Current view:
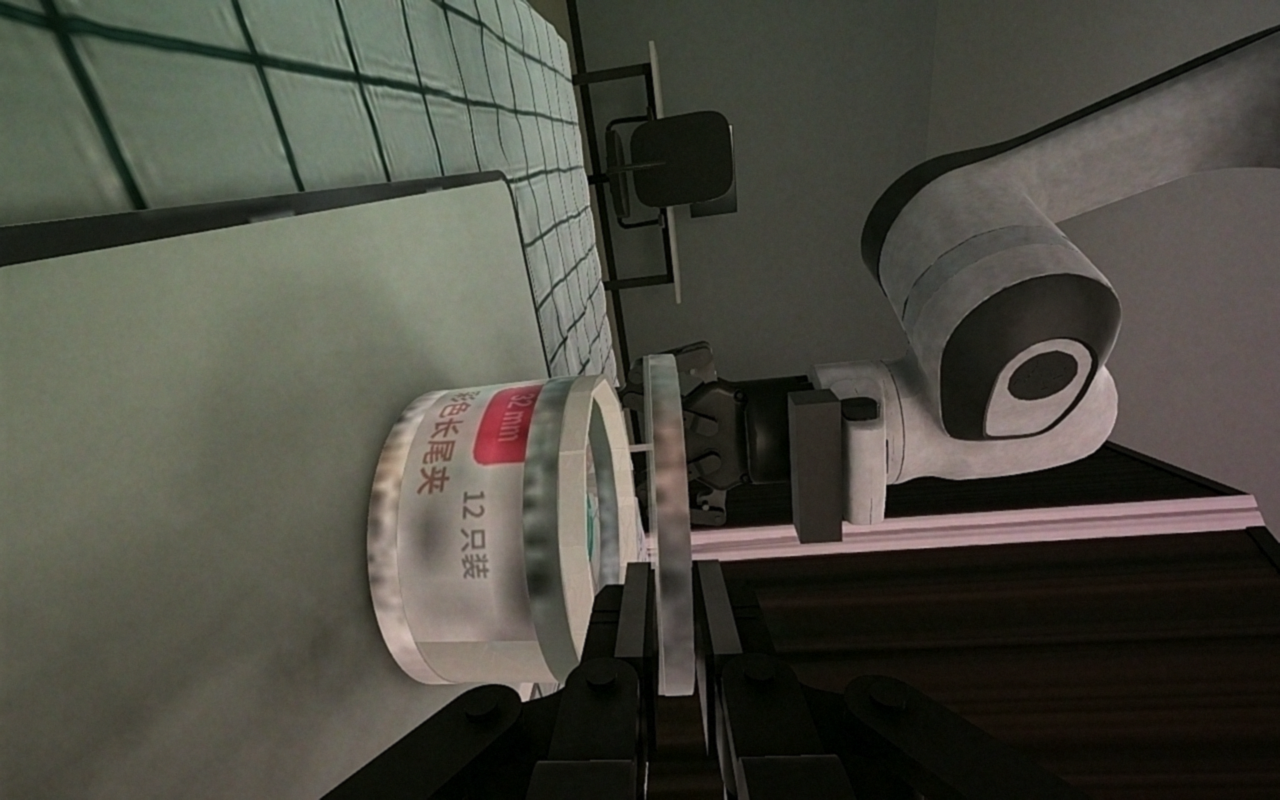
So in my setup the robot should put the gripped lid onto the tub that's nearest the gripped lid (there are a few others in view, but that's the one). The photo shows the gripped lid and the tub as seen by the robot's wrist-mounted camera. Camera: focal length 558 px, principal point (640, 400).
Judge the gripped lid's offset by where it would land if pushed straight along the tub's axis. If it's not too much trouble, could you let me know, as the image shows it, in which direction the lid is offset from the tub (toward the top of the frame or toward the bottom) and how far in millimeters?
Toward the top of the frame, 1 mm
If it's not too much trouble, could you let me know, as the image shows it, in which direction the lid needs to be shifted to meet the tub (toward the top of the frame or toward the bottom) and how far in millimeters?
Toward the bottom of the frame, 1 mm
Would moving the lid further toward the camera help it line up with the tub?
No
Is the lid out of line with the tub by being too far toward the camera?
Yes
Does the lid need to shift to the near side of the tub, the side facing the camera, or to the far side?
far
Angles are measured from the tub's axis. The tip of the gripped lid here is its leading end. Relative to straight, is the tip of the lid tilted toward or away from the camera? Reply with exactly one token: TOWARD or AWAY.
TOWARD
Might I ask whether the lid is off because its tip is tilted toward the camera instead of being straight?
Yes
